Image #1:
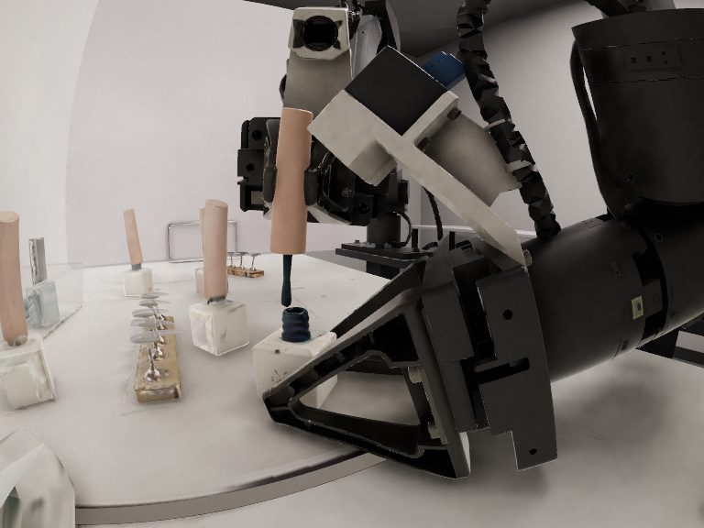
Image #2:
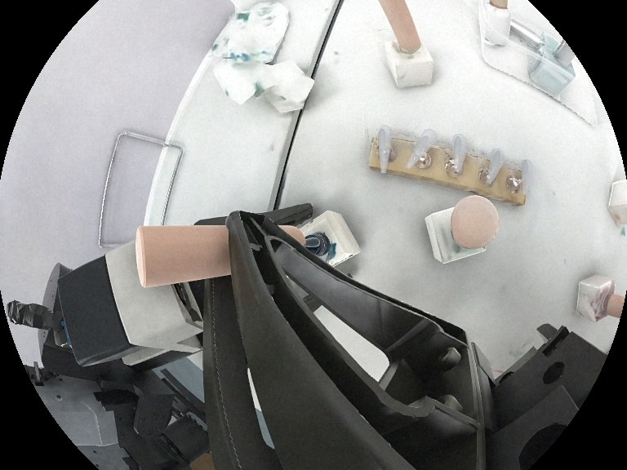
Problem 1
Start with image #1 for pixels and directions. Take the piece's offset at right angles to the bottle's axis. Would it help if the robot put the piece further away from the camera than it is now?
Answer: No
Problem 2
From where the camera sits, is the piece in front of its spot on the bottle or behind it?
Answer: behind
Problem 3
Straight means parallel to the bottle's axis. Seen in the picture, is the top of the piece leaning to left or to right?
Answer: right
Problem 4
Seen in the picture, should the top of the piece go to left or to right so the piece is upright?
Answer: left
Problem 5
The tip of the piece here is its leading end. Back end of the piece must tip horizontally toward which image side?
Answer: Left
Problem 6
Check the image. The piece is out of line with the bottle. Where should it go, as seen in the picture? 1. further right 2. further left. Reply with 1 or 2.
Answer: 1
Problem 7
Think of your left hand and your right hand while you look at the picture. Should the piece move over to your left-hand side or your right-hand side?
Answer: It should move over to the right-hand side.
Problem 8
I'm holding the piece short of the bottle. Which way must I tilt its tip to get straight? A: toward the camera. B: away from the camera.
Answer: A
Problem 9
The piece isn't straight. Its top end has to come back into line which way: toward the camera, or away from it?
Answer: away
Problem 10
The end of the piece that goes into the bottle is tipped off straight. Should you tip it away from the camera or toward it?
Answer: toward
